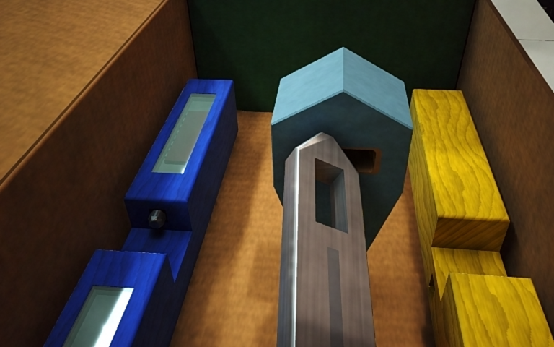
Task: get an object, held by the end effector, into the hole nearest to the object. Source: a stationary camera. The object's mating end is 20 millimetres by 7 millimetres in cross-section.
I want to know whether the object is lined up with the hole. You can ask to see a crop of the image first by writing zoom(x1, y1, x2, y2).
zoom(170, 37, 480, 347)
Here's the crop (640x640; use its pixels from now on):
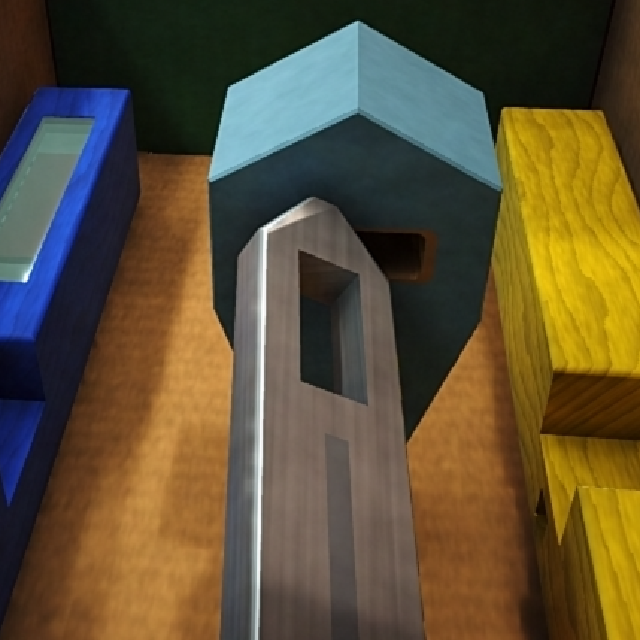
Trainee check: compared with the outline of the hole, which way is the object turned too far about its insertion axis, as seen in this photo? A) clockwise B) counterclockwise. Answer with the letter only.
A
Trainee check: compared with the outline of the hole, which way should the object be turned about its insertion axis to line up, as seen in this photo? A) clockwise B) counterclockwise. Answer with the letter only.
B
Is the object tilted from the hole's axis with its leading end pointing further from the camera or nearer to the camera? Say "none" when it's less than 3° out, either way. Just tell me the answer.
Nearer
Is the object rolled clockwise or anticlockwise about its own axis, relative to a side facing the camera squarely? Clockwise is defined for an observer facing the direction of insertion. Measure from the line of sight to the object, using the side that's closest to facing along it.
Clockwise
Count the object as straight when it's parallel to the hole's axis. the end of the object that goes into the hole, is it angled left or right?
left
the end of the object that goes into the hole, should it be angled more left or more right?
right
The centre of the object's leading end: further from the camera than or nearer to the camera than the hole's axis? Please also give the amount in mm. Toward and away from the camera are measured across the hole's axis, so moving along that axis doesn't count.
Nearer, 8 mm
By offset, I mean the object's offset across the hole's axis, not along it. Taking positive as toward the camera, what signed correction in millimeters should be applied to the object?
-8 mm
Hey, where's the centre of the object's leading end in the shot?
[313, 215]
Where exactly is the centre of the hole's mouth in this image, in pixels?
[349, 254]
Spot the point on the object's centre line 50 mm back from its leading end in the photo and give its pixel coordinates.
[322, 532]
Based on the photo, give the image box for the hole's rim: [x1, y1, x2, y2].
[275, 228, 426, 280]
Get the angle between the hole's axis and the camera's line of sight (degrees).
36°
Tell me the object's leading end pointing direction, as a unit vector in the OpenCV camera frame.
[0.04, -0.71, 0.70]
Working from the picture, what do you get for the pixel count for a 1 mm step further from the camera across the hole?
5.6
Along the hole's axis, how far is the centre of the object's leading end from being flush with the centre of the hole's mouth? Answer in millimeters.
2 mm
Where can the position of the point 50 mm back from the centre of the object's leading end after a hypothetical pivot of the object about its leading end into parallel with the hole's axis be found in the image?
[294, 491]
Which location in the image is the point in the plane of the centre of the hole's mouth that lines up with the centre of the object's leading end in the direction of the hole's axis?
[313, 208]
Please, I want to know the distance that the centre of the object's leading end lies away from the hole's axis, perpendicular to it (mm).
9 mm
